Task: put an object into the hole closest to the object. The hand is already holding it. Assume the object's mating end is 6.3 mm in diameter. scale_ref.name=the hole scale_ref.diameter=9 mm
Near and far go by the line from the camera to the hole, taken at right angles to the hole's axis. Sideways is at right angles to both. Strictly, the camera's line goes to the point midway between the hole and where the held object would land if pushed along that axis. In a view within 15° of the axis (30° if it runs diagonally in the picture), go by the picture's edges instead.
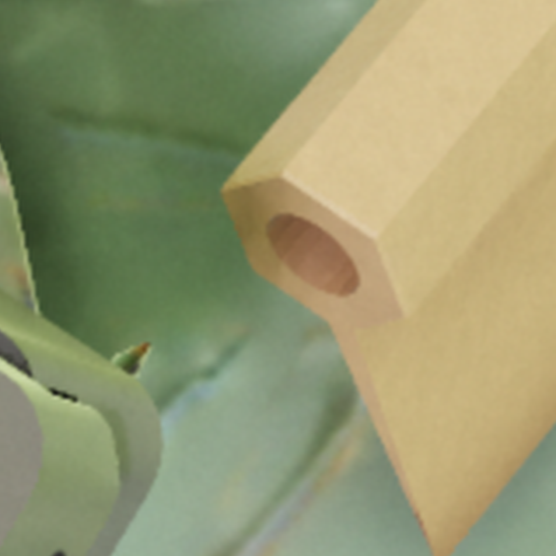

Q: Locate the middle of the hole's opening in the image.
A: (312, 255)
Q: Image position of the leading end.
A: (148, 345)
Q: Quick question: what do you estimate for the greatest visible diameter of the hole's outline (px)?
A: 112
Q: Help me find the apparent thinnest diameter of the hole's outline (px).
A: 52
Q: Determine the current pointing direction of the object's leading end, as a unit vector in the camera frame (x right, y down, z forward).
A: [0.62, -0.61, 0.49]
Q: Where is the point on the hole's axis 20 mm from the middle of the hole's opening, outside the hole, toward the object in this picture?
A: (171, 426)
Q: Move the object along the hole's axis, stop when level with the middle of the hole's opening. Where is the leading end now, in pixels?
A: (261, 209)
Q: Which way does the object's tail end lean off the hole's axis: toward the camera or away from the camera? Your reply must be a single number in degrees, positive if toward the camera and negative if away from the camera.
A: 1.1
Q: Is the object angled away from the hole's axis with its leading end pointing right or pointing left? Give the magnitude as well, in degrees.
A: 6.6° right
